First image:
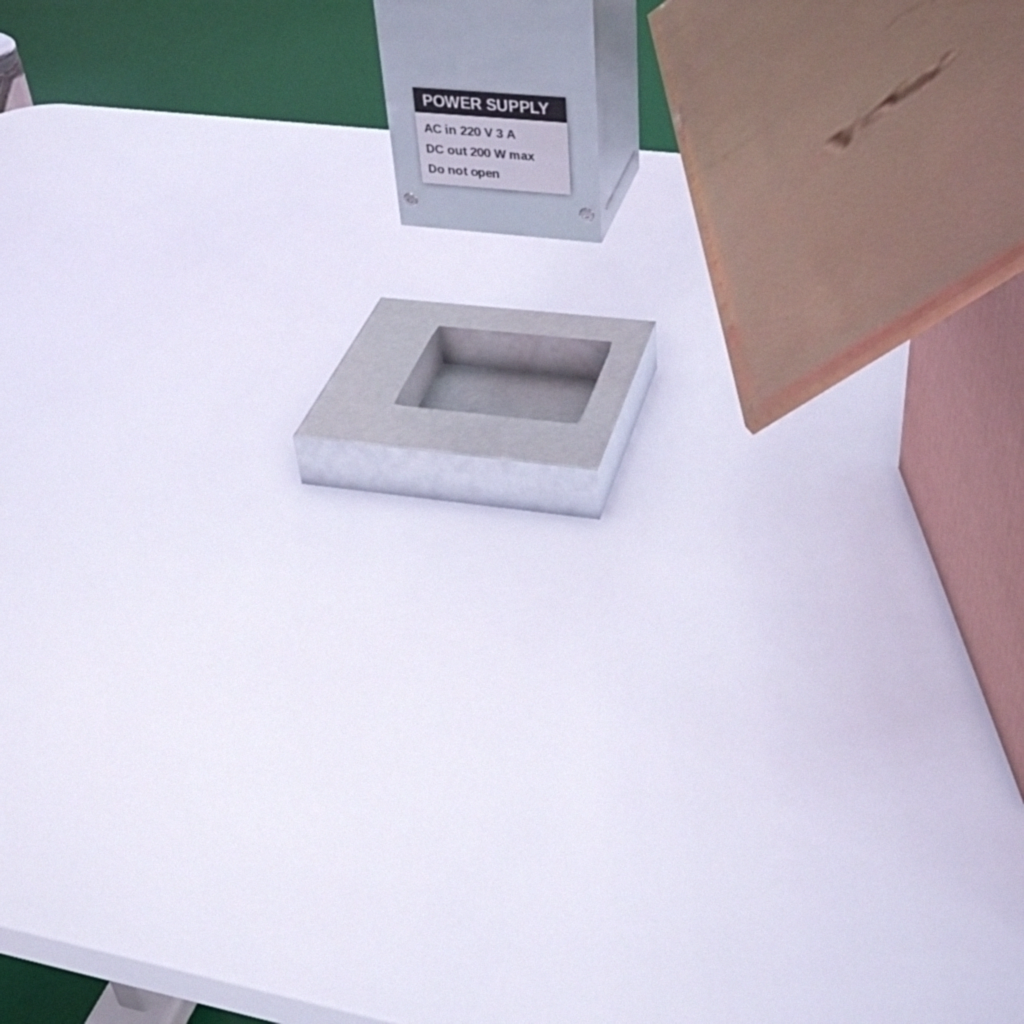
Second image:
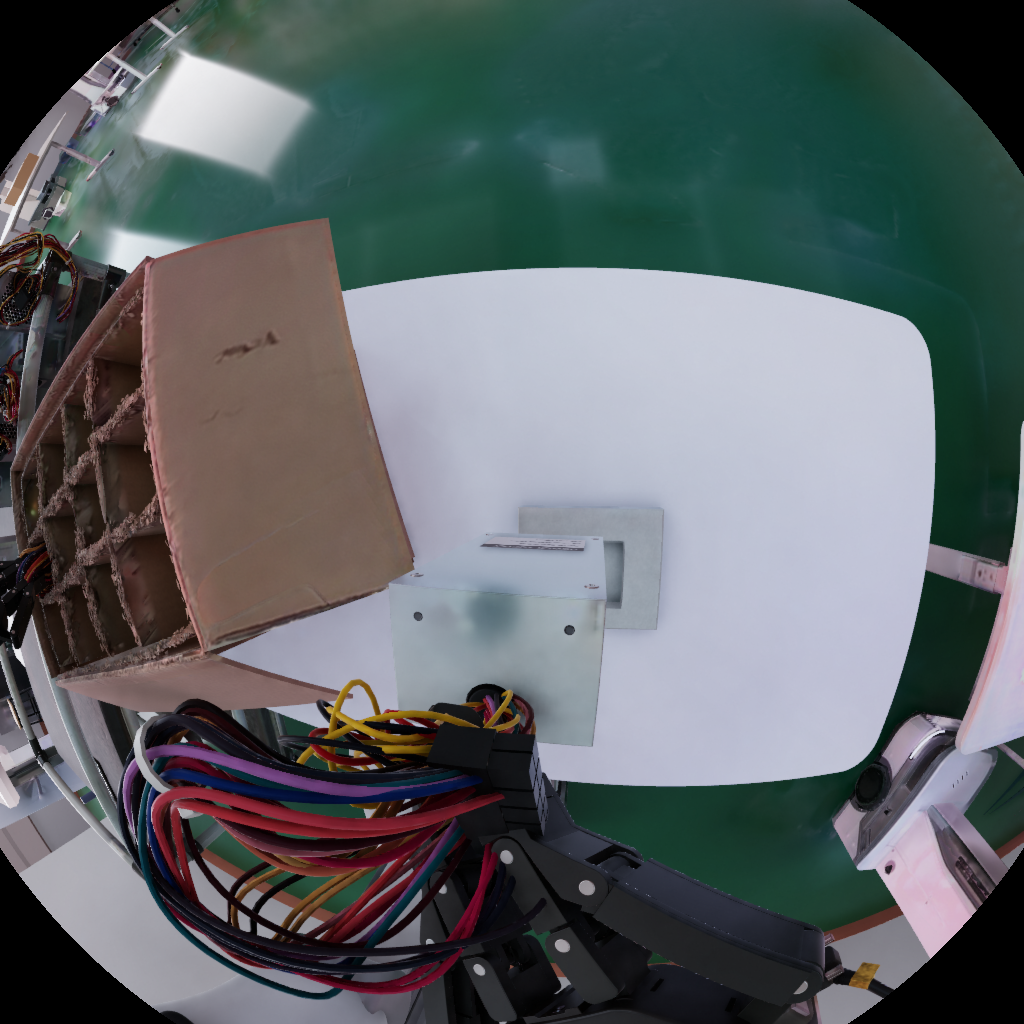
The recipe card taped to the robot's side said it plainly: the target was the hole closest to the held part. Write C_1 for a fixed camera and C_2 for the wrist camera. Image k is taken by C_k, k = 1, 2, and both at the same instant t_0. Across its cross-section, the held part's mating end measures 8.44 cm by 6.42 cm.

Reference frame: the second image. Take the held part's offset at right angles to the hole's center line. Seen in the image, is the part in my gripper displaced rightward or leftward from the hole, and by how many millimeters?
Leftward, 21.8 mm
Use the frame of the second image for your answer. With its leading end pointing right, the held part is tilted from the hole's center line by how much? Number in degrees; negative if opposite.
+0.4
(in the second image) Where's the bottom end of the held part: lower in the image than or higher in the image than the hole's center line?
Higher
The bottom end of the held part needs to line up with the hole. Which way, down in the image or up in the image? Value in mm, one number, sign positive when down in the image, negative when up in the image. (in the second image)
+21.1
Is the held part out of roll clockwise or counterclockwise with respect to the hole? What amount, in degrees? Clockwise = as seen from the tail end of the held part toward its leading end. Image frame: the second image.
0.9 degrees clockwise
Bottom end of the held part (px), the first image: (522, 196)
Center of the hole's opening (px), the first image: (504, 372)
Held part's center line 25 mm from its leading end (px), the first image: (518, 139)
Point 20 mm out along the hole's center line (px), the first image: (501, 336)
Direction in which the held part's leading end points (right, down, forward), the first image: [0.07, 0.78, 0.62]
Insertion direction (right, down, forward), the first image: [0.07, 0.78, 0.62]
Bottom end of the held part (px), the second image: (542, 578)
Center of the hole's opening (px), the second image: (578, 574)
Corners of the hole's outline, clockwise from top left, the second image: (533, 539), (625, 540), (621, 608), (533, 605)
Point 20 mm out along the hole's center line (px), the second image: (577, 579)
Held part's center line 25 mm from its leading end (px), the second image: (537, 587)
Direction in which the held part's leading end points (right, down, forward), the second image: [0.20, -0.09, 0.98]
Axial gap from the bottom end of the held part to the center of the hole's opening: 103.4 mm
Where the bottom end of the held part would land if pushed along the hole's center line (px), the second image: (556, 552)
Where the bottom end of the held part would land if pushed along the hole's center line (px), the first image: (538, 403)
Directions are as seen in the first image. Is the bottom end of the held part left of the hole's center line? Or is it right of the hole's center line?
Right
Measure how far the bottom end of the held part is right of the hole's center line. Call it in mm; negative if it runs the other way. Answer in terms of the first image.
+14.0
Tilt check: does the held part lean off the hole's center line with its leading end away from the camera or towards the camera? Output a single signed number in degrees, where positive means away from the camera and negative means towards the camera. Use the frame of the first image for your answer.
+0.1
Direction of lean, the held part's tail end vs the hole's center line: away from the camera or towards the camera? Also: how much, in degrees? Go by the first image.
0.1 degrees towards
